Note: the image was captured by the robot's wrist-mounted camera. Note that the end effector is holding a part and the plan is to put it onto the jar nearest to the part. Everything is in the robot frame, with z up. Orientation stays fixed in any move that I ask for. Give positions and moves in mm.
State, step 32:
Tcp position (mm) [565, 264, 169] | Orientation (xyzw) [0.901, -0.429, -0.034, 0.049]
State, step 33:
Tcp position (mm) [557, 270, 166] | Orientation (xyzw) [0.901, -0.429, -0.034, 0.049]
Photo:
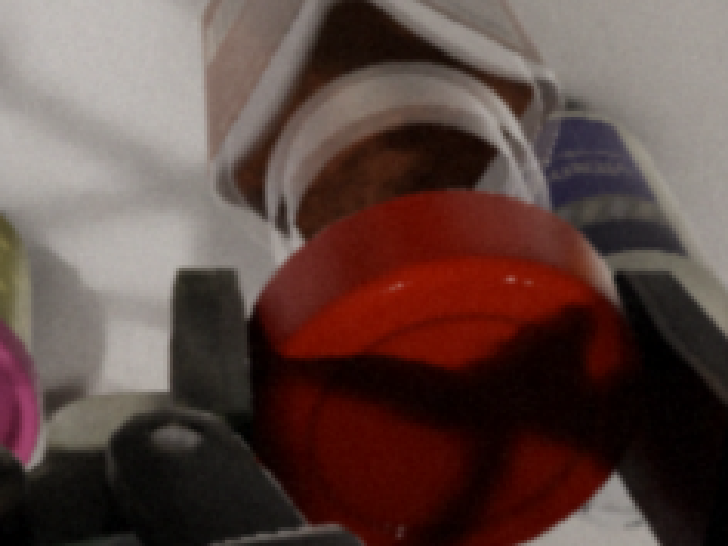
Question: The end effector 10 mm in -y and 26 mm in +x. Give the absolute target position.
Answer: [583, 260, 166]

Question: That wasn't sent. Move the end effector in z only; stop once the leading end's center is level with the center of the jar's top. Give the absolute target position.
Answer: [557, 270, 134]
